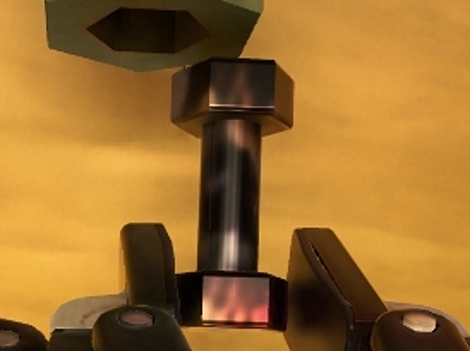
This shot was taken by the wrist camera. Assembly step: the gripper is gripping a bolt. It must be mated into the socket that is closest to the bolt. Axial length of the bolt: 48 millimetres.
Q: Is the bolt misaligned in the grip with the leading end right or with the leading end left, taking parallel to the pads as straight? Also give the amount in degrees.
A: 1.6° right
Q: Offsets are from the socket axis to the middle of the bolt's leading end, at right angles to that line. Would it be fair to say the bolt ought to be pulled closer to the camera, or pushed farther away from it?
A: pulled
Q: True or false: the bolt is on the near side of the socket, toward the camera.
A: False
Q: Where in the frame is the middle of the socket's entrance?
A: (148, 32)
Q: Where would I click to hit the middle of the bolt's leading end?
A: (233, 71)
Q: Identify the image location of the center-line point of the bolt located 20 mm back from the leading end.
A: (230, 178)
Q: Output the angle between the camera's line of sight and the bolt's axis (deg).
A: 71.6
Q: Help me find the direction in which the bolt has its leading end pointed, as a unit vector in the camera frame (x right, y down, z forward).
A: [0.04, -1.00, 0.05]
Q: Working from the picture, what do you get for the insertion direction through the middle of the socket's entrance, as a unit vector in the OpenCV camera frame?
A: [0.04, -1.00, 0.07]
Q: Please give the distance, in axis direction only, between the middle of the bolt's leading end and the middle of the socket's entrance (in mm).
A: 6.7
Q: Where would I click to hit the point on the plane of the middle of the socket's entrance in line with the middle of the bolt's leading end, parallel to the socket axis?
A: (234, 36)
